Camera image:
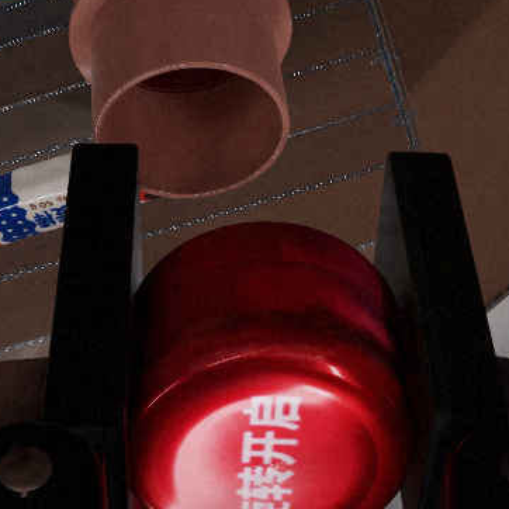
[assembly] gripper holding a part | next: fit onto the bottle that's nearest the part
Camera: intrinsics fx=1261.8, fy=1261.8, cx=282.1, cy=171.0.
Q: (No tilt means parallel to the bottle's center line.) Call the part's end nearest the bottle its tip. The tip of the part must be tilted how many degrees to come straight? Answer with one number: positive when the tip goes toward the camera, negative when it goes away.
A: +15°
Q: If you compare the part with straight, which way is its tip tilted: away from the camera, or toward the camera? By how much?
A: Away from the camera, 15 degrees
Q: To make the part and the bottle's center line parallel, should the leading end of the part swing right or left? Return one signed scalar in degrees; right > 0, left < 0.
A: -5
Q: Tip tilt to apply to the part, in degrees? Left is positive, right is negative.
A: +5°
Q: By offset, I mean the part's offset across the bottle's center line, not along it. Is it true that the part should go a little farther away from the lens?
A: Yes
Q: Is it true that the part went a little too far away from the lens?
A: No
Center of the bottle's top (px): x=192, y=135
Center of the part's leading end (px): x=263, y=327
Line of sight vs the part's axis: 41°
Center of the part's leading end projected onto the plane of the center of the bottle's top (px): x=230, y=122
